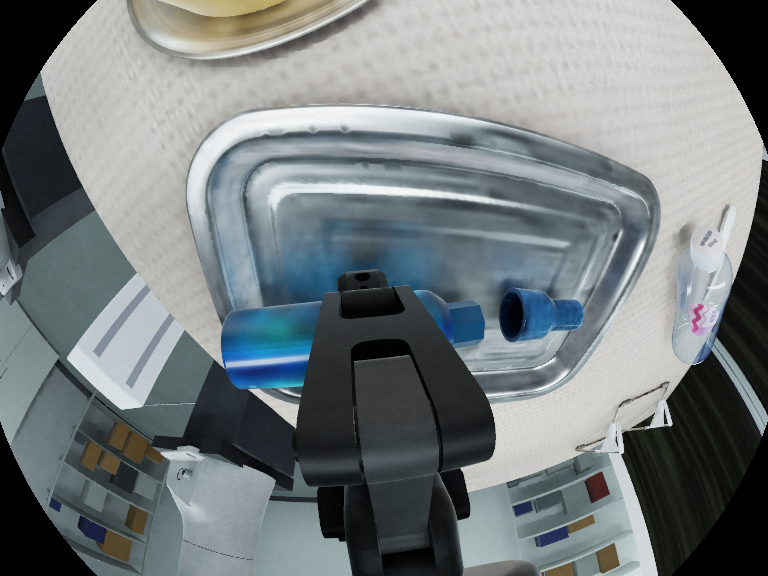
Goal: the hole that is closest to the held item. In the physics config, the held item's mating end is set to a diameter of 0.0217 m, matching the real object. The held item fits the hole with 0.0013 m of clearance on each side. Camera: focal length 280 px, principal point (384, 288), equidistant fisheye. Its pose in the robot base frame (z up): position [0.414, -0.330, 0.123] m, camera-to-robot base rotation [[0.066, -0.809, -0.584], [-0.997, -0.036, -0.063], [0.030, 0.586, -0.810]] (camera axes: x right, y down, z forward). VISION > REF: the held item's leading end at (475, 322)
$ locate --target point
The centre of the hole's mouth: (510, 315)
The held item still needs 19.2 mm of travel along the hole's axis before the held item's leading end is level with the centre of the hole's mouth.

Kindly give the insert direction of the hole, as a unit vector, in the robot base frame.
[0.00, -1.00, 0.00]

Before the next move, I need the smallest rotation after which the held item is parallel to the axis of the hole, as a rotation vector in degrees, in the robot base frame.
[-8, 0, -5]

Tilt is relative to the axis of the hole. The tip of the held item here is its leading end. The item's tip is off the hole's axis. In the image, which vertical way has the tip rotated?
Up

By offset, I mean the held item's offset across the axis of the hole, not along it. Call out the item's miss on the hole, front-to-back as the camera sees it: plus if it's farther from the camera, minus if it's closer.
+4.3 mm

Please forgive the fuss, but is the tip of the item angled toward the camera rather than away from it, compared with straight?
No

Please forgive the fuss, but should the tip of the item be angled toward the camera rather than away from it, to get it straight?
Yes

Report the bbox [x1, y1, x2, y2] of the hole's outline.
[500, 291, 522, 338]

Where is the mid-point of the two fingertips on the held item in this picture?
(365, 321)

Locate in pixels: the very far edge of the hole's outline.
(500, 315)

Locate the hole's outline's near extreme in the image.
(523, 314)

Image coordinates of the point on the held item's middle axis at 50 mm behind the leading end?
(380, 336)

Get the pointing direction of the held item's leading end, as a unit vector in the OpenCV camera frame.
[0.99, -0.11, 0.13]

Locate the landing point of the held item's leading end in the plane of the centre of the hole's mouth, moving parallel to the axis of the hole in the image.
(507, 322)
